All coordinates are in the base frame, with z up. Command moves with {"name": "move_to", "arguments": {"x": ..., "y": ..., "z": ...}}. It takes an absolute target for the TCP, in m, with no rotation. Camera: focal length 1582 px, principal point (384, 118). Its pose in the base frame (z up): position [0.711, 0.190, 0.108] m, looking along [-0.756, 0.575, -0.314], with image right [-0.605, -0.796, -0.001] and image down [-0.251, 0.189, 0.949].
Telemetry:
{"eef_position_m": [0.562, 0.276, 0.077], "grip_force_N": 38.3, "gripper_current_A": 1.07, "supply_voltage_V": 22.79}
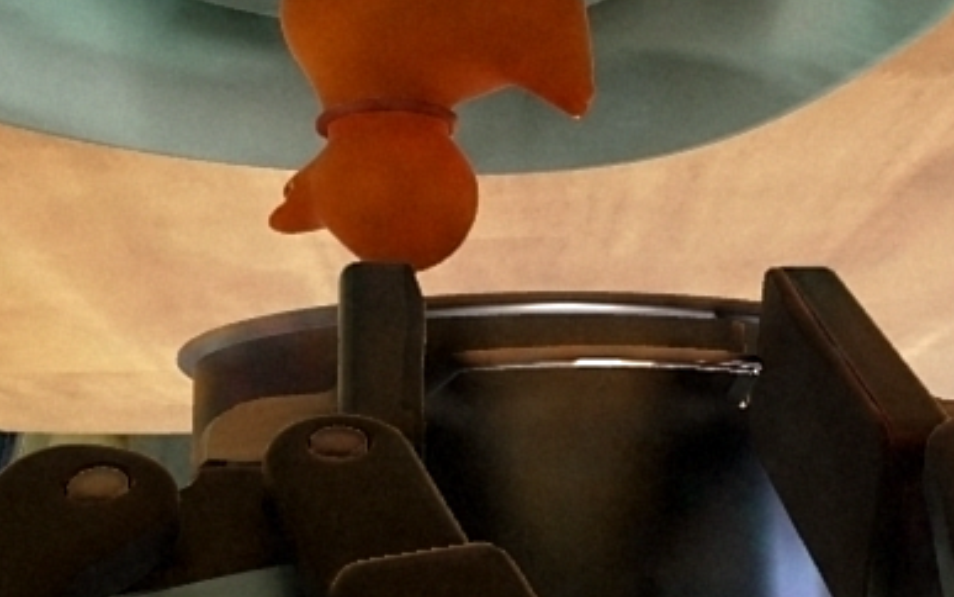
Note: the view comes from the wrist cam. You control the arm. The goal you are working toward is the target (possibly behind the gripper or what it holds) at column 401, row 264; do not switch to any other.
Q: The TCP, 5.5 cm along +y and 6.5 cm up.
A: {"name": "move_to", "arguments": {"x": 0.562, "y": 0.331, "z": 0.142}}
